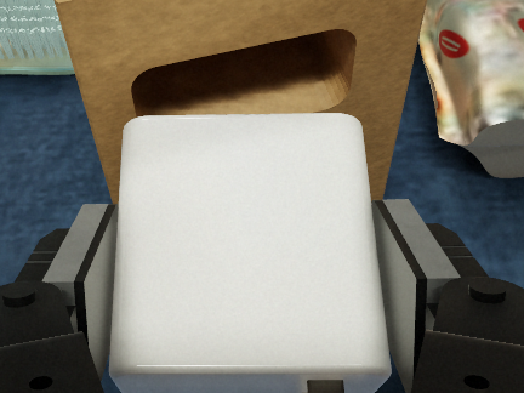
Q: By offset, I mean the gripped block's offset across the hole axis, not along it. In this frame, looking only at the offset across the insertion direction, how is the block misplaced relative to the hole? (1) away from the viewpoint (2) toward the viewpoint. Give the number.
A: 1
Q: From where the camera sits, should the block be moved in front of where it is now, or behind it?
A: in front
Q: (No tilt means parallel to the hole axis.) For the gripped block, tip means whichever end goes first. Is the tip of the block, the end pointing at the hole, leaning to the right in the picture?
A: Yes
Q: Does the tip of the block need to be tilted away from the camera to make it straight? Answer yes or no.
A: yes
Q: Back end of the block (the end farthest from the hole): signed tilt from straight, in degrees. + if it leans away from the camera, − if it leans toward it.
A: 7°
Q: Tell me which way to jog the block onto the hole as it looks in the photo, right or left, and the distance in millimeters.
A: Right, 4.7 millimeters
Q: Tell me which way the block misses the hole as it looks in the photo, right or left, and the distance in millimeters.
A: Left, 4.7 millimeters
